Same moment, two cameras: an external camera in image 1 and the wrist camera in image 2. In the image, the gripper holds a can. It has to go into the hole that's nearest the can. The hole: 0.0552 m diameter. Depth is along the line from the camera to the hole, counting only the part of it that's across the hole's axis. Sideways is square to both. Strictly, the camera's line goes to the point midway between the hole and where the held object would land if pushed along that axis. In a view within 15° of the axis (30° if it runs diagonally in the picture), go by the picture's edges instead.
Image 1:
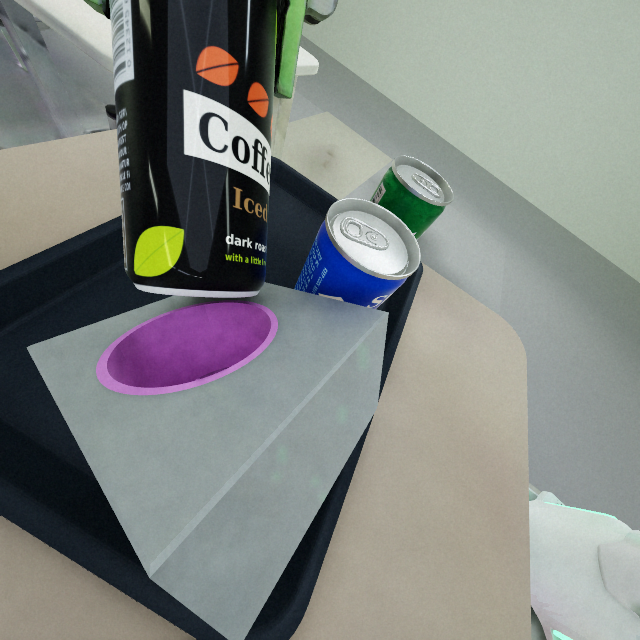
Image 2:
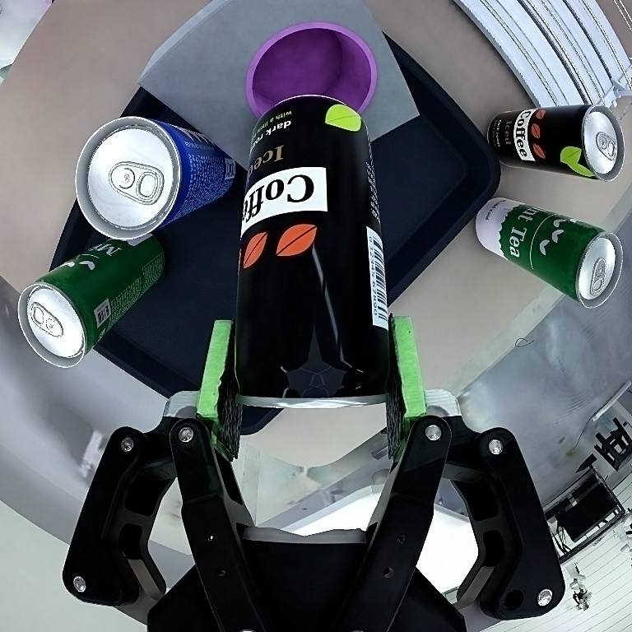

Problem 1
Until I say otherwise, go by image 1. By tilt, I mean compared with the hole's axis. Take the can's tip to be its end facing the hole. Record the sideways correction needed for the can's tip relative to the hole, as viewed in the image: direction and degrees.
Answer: Right, 16°
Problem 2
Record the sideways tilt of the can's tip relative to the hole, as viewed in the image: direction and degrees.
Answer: Left, 16°
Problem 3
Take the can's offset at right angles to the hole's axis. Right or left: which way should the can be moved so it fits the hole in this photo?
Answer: left
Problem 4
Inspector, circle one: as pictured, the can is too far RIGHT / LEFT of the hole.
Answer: Right
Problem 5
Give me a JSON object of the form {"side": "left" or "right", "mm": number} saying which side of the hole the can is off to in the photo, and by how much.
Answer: {"side": "right", "mm": 7}
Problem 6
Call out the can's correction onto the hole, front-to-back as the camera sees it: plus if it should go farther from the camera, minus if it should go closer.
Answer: -20 mm
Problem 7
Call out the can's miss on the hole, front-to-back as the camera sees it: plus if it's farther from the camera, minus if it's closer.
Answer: +20 mm
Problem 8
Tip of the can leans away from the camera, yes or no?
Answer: No
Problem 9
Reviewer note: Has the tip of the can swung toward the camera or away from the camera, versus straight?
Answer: The tip has swung 14° toward the camera.
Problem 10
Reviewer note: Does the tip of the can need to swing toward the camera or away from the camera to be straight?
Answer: The tip needs to swing 14° away from the camera.
